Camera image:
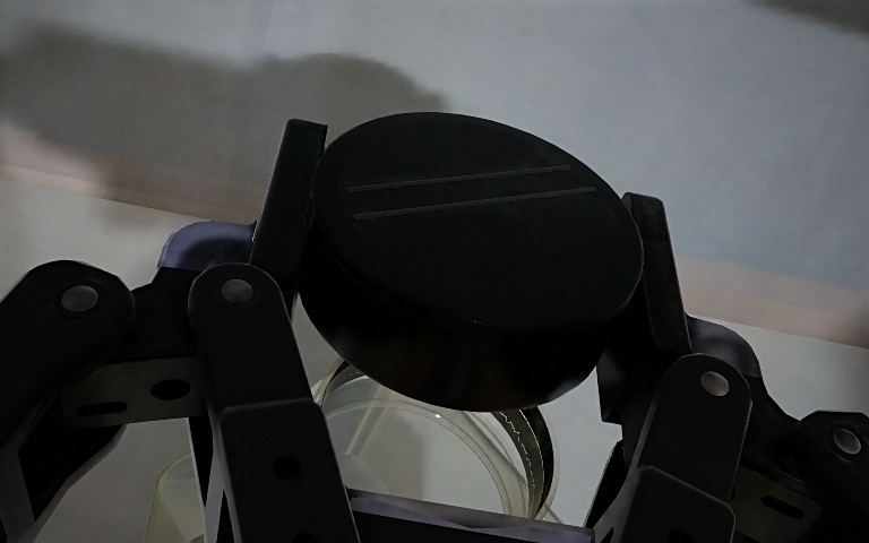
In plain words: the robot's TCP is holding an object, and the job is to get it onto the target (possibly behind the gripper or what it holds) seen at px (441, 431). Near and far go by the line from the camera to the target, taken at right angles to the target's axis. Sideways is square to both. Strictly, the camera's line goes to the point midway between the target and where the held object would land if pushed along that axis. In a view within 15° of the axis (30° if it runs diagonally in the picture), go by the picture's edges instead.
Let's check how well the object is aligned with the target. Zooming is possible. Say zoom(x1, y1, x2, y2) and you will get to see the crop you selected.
zoom(230, 23, 750, 543)
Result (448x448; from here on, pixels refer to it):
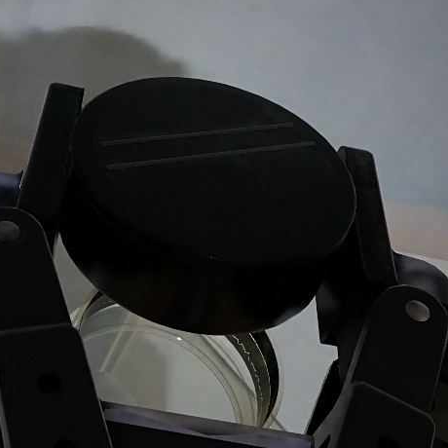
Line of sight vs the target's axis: 38°
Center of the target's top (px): (182, 351)

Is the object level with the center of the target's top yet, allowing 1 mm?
No

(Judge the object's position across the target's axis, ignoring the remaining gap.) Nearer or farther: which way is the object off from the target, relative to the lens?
Farther

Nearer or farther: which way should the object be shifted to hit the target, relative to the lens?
Nearer

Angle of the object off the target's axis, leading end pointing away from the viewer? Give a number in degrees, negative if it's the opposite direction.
-2

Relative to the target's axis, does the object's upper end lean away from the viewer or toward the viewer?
Away
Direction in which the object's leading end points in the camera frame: [-0.23, 0.74, 0.64]
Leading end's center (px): (193, 230)
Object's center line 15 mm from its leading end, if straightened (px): (219, 179)
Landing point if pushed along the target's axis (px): (153, 307)
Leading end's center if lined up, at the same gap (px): (226, 277)
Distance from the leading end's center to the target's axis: 12.5 mm
